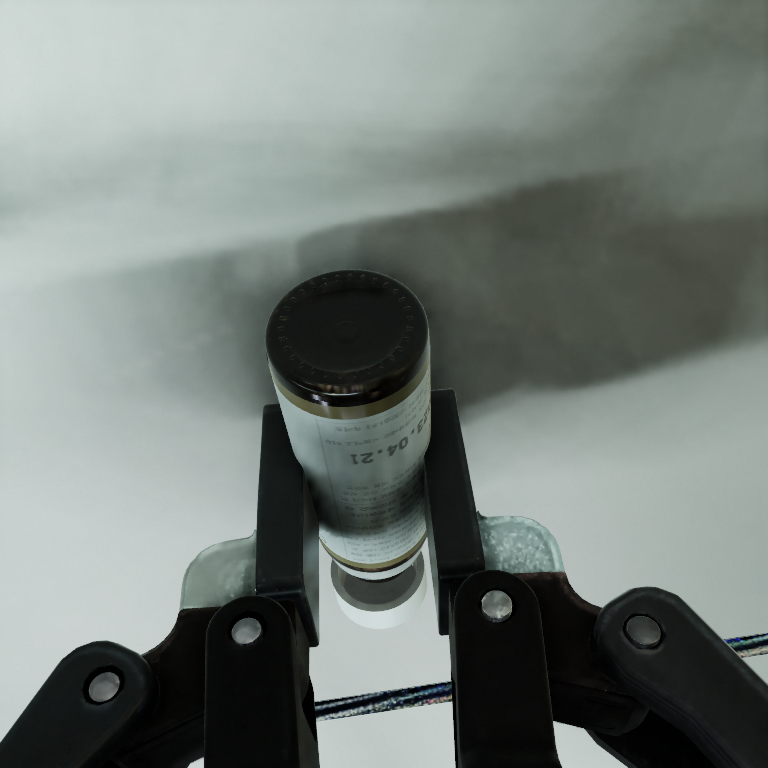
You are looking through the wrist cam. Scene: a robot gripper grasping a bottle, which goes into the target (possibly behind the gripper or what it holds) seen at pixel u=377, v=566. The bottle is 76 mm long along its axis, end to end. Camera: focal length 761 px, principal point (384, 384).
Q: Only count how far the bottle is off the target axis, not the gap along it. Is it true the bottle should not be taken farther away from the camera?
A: Yes
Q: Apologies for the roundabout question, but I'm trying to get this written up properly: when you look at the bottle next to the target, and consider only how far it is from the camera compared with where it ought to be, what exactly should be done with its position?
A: Move it closer to the camera
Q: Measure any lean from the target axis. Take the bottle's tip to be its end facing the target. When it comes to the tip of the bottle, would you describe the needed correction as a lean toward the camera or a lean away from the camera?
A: Toward
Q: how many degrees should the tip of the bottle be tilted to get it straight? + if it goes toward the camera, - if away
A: +5°
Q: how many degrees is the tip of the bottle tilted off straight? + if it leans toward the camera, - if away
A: -5°
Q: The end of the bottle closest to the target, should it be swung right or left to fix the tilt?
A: It should be swung right.
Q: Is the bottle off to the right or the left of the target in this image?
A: The right
